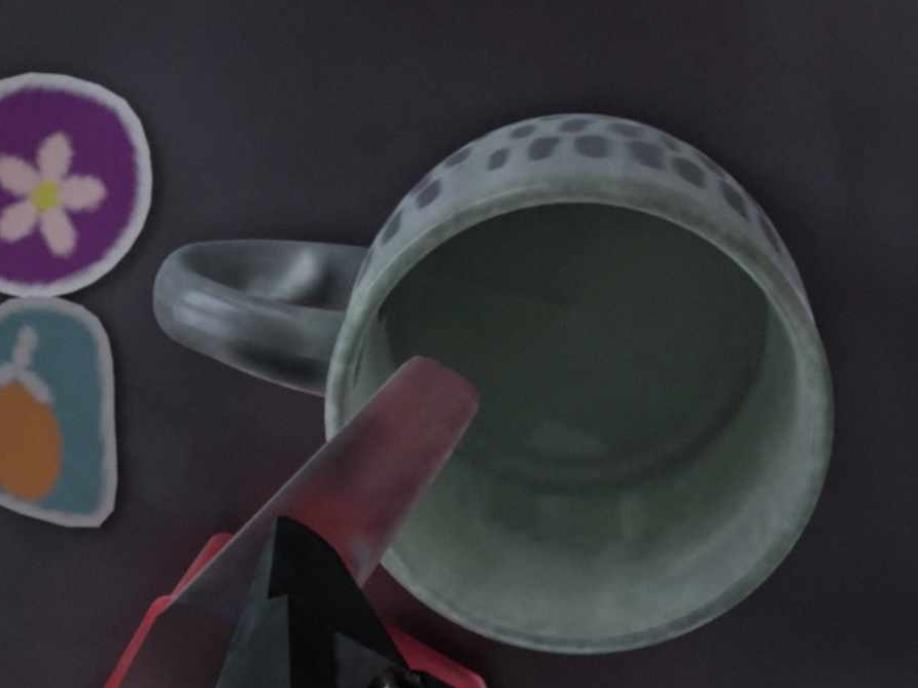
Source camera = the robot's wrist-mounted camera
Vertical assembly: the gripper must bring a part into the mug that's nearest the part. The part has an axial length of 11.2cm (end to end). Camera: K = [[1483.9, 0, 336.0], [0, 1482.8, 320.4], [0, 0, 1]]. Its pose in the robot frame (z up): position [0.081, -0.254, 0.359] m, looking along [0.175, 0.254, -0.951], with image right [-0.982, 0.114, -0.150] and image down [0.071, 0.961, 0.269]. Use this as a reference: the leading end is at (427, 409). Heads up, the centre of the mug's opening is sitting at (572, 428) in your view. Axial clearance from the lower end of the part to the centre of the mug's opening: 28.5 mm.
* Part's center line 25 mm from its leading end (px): (394, 449)
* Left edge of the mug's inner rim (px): (343, 397)
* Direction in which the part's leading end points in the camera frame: [0.26, -0.19, 0.95]
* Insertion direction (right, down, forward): [0.15, -0.27, 0.95]
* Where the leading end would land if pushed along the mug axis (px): (440, 360)

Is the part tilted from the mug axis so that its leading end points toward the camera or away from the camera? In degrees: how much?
Away, 3°

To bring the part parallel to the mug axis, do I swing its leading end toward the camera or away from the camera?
Toward

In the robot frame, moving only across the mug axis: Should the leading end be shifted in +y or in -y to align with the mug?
+y

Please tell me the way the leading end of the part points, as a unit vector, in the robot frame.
[-0.10, 0.08, -0.99]

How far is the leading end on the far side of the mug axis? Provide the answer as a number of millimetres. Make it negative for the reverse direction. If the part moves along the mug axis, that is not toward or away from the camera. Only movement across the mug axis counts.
-10.0

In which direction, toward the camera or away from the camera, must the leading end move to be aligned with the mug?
Away

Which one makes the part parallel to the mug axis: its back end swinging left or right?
Right

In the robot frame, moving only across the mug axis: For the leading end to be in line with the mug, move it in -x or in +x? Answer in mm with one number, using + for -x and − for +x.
23.7
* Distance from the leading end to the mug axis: 28.1 mm
